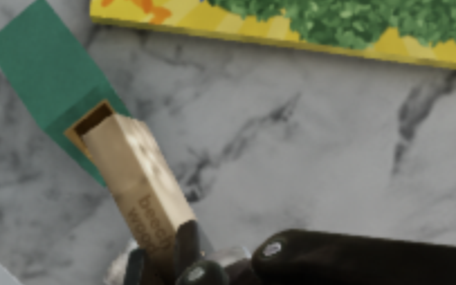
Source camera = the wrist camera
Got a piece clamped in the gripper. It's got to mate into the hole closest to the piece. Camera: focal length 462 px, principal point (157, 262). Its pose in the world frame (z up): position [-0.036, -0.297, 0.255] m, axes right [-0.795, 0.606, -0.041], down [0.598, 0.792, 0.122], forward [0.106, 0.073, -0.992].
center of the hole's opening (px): (102, 136)
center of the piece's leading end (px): (114, 128)
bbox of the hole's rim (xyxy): [66, 102, 132, 166]
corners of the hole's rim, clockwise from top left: (66, 133), (105, 102), (132, 140), (99, 166)
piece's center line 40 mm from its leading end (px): (168, 231)
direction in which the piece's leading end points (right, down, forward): [-0.46, -0.89, 0.04]
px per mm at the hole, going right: 2.7
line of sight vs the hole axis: 53°
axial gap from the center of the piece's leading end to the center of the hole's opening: 7.7 mm
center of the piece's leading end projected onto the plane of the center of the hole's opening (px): (103, 114)
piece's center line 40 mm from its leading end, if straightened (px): (178, 213)
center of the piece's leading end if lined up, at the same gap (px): (112, 151)
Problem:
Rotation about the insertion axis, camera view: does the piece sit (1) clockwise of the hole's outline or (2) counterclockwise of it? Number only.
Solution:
2
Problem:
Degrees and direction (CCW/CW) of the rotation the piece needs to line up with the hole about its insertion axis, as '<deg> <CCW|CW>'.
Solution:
16 CW
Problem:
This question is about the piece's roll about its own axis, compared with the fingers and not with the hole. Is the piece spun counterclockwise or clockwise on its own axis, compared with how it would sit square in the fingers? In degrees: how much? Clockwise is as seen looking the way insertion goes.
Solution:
counterclockwise, 8°
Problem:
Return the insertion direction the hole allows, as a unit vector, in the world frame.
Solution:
[0.00, -0.91, -0.42]
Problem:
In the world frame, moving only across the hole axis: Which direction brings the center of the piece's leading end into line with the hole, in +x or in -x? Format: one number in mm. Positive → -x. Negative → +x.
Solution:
-5.5
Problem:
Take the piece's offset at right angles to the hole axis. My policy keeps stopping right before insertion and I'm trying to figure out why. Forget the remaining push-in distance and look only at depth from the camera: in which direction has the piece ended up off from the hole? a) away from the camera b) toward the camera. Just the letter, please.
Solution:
b
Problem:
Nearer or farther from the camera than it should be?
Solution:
nearer
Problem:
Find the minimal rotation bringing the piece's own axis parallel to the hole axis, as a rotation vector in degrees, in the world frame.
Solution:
[18, -4, 8]
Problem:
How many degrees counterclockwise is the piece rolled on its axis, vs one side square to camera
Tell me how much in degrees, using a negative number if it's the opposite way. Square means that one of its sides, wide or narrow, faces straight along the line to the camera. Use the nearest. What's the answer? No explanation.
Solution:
21
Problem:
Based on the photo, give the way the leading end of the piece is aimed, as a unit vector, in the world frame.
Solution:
[-0.16, -0.98, -0.13]
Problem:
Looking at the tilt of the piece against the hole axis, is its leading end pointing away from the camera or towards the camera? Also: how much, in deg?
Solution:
towards, 18°
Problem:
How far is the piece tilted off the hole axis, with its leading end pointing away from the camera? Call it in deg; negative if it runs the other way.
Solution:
-18
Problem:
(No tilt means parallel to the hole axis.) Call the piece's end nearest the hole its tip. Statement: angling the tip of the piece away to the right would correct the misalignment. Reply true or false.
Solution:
false
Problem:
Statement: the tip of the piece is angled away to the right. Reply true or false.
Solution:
true
